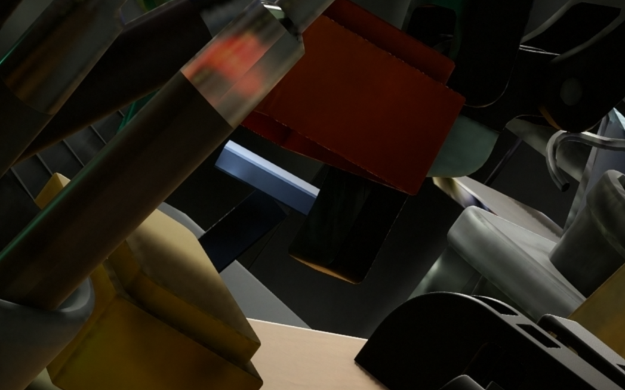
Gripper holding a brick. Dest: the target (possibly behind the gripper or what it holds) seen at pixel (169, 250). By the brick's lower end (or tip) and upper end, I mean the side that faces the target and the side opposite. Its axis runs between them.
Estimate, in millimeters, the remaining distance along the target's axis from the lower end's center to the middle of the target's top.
29.0 mm
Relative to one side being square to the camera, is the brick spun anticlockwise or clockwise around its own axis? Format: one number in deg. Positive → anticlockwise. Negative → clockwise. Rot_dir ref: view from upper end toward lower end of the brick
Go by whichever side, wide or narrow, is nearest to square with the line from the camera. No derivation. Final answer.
21
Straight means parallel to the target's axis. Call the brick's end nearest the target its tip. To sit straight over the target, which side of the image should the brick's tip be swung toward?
Left
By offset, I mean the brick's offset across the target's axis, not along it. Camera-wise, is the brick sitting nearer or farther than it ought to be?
nearer
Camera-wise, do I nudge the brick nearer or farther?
farther
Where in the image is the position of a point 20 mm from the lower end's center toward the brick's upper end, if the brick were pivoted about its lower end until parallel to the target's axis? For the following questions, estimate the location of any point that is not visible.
[340, 42]
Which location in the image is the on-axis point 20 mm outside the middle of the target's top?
[234, 162]
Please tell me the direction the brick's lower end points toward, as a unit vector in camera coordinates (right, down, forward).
[-0.46, 0.89, -0.05]
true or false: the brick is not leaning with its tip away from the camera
true
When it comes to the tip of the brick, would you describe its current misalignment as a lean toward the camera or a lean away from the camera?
Toward
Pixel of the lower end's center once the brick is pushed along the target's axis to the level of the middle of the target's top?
[180, 260]
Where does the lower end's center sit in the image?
[275, 132]
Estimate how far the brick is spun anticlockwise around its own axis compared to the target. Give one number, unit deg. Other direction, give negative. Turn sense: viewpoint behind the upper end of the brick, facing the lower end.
-1
